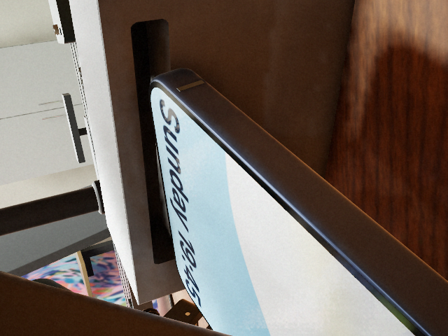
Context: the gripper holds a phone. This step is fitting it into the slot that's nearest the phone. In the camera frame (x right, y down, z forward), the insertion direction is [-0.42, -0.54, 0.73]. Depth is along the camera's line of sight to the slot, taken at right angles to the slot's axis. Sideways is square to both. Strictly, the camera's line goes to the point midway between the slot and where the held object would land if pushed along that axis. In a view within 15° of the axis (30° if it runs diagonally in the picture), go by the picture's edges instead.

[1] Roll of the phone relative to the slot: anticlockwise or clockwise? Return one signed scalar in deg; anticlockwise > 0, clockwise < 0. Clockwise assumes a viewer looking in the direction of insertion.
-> 5

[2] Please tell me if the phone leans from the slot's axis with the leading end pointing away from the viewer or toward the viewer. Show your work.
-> If it were straight, the phone would be seen about 41° from end-on
It's seen about 46° from end-on
Its tail end leans 46 - 41 = 5° away from the viewer, so its leading end points toward the viewer
So: Toward

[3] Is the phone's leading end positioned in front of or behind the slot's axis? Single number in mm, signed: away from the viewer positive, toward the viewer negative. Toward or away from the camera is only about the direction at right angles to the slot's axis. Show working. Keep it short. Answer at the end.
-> Leading end at (175, 185), slot at (160, 161)
Gap along the axis ≈ 4.6 mm
Pushed straight in, it lands at (169, 175)
Its miss has a component of 17.1 px away from the viewer
Scale that way ≈ 2.85 px/mm
Offset = 17.1 / 2.85 = 6.0 mm
So: 6.0

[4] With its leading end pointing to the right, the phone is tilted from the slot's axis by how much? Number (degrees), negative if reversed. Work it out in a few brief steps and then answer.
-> Leading end at (175, 185)
50 mm back along its center line: (288, 322)
If it were straight, that would be at (264, 329)
The difference has a component of 24.6 px to the right
At about 5.08 px/mm, that's 24.6 / 5.08 = 4.8 mm
Its tail end leans asin(4.8 / 50) = 6° that way, so its leading end points to the left
So: -6
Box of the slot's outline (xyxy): [129, 18, 180, 265]
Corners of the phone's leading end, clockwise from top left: (144, 81), (176, 71), (197, 257), (175, 268)
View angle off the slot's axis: 38°
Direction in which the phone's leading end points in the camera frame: [-0.52, -0.53, 0.67]
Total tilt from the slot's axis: 7°
